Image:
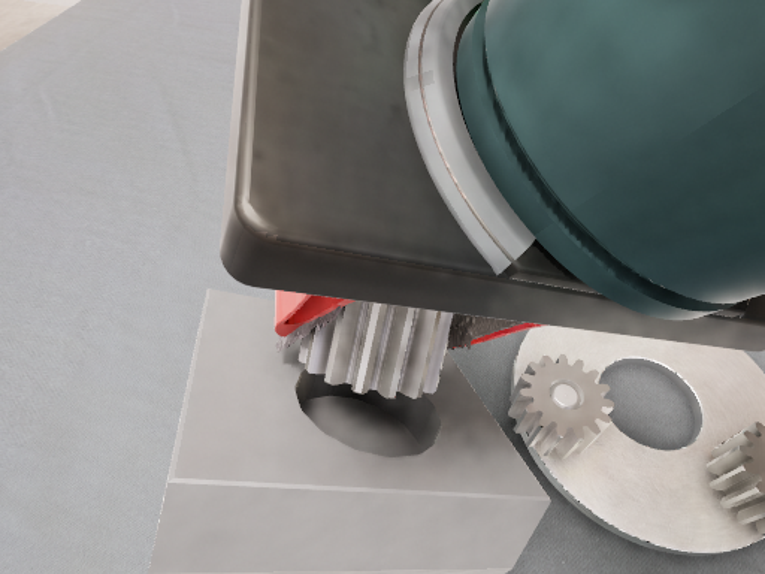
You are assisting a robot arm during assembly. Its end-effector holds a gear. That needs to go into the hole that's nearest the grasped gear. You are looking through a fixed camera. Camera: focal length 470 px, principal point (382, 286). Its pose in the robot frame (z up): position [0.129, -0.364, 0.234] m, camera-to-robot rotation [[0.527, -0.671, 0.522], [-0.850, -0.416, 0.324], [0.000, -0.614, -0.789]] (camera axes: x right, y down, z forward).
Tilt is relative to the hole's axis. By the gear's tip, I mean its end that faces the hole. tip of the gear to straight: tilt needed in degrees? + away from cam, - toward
+10.8°
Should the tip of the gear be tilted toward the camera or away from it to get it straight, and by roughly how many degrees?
Away from the camera, 10.8°
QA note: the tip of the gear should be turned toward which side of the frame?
Left
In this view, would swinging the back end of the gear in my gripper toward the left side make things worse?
Yes
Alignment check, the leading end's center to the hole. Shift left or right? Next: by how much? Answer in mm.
right, 3.7 mm
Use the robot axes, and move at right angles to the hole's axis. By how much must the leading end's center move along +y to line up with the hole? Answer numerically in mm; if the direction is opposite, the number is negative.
-4.0
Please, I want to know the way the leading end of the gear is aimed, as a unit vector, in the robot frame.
[-0.69, -0.18, -0.70]
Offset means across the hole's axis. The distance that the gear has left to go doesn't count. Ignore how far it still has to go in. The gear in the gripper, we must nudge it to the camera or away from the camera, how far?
To the camera, 1.5 mm.
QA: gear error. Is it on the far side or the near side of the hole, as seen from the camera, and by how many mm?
Far side, 1.5 mm
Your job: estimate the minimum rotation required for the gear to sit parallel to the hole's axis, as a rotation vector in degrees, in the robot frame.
[8, -8, -6]
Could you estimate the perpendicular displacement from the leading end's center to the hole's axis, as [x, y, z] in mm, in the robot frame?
[-0.3, -4.0, 0.2]
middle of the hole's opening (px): (369, 402)
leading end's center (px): (368, 369)
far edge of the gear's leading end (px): (377, 352)
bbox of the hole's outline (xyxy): [294, 359, 441, 456]
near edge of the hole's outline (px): (353, 448)
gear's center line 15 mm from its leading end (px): (379, 321)
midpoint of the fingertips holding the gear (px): (362, 332)
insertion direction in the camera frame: [-0.31, 0.89, 0.33]
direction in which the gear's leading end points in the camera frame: [-0.21, 0.97, 0.14]
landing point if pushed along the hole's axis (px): (359, 395)
